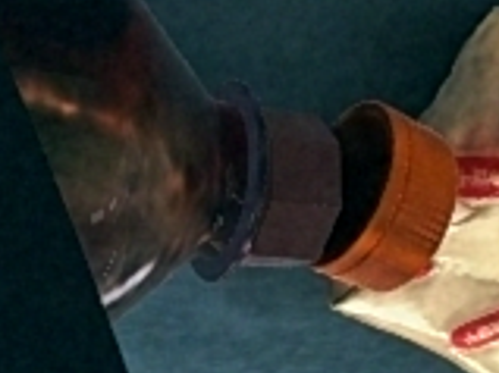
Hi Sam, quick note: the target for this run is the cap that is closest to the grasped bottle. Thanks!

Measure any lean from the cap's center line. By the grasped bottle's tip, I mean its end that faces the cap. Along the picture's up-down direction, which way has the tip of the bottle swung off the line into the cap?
Upward
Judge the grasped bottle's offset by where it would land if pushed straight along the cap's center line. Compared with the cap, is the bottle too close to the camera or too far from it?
Too close
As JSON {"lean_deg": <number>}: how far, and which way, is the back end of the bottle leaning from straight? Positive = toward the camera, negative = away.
{"lean_deg": 2}
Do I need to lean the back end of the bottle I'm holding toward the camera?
No.
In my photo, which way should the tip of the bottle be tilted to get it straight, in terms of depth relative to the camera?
Toward the camera
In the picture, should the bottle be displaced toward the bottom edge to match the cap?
No
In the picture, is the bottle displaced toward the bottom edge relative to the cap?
Yes
